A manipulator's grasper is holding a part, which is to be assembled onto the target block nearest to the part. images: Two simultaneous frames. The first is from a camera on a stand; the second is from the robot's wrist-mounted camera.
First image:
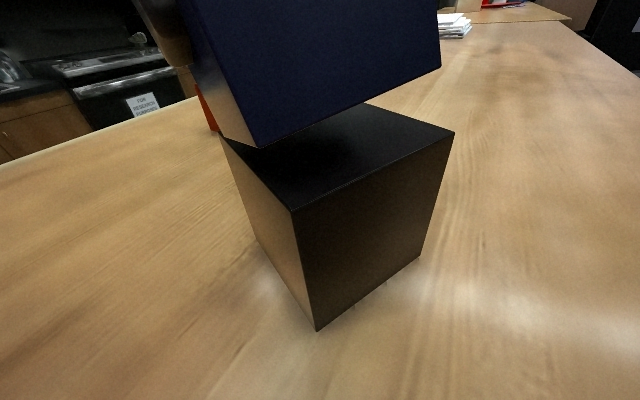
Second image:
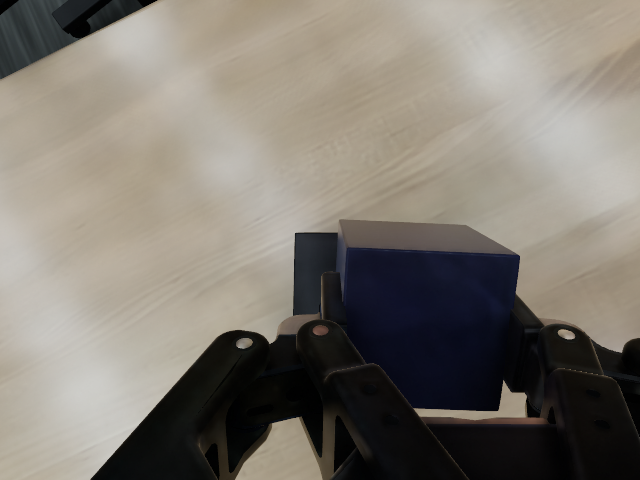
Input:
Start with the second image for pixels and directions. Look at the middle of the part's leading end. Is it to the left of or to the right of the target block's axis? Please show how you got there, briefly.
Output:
Leading end at (397, 283), target block at (369, 309)
Gap along the axis ≈ 13.4 mm
Pushed straight on, it lands at (395, 283)
Its miss has a component of 26.2 px right
Scale that way ≈ 2.38 px/mm
Offset = 26.2 / 2.38 = 11.0 mm
Answer: Right
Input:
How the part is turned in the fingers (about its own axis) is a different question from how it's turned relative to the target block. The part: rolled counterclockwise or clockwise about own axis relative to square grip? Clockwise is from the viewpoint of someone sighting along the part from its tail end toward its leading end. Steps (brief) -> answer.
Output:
Across its leading end, its midline runs from (335, 280) to (459, 285)
Square in the fingers, that would run from (335, 282) to (460, 284)
So it's rolled about 2° clockwise
Answer: Clockwise
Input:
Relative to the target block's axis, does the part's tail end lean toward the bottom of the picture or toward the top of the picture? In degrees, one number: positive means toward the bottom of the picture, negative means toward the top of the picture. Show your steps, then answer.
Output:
Leading end at (397, 283)
50 mm back along its center line: (425, 334)
If it were straight, that would be at (409, 282)
The difference has a component of 52.2 px toward the bottom of the picture
At about 3.46 px/mm, that's 52.2 / 3.46 = 15.1 mm
Its tail end leans asin(15.1 / 50) = 18° that way, so its leading end points toward the top of the picture
Answer: 18
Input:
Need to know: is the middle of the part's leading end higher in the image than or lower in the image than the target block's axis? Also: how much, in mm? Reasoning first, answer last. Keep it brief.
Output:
Leading end at (397, 283), target block at (369, 309)
Gap along the axis ≈ 13.4 mm
Pushed straight on, it lands at (395, 283)
Its miss has a component of 26.0 px toward the top of the picture
Scale that way ≈ 2.38 px/mm
Offset = 26.0 / 2.38 = 10.9 mm
Answer: 10.9 mm higher
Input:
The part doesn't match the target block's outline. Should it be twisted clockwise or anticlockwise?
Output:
anticlockwise
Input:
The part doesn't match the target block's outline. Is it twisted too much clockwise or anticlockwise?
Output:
clockwise
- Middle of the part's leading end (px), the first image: (313, 109)
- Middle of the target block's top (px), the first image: (324, 130)
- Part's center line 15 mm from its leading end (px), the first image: (295, 53)
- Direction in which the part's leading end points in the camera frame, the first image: [0.32, 0.84, 0.43]
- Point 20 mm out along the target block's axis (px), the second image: (370, 311)
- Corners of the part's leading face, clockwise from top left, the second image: (338, 218), (466, 224), (453, 343), (331, 338)
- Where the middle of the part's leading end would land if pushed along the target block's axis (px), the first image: (317, 149)
